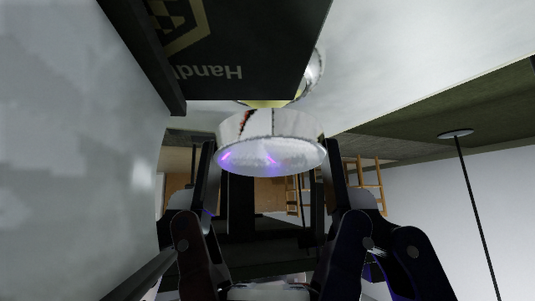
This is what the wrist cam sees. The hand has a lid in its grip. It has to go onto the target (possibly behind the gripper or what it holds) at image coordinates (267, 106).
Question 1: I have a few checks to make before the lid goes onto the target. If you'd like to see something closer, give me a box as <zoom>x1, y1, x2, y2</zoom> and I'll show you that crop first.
<zoom>170, 30, 330, 190</zoom>
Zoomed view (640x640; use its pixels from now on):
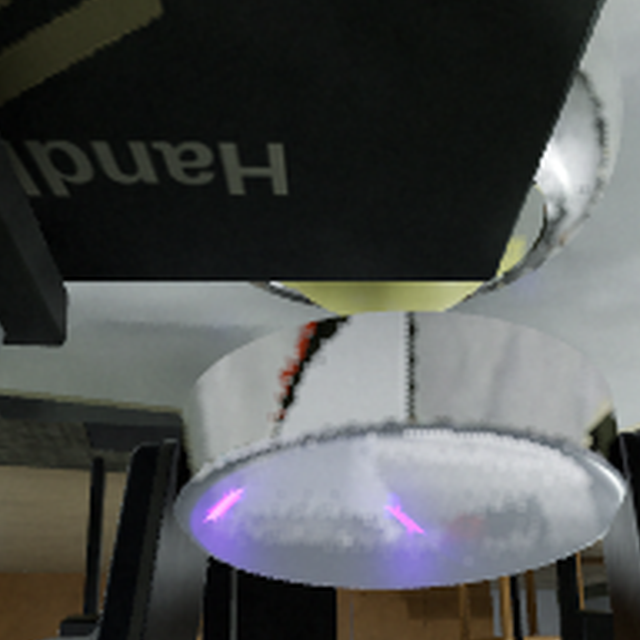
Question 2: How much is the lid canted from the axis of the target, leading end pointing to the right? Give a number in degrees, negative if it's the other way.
0
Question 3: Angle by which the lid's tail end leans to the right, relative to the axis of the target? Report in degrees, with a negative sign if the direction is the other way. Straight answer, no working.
0
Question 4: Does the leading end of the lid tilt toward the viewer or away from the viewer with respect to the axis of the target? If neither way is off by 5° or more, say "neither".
Away
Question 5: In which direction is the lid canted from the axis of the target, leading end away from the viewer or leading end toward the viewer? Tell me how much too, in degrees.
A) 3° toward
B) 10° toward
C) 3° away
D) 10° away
D
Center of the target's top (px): (391, 307)
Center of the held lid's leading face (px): (398, 436)
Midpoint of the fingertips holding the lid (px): (401, 439)
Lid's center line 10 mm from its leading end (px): (400, 497)
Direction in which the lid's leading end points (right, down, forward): [-0.03, -0.92, 0.40]
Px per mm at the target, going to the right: 6.4
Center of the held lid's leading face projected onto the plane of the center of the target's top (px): (393, 307)
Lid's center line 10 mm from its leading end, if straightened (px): (400, 501)
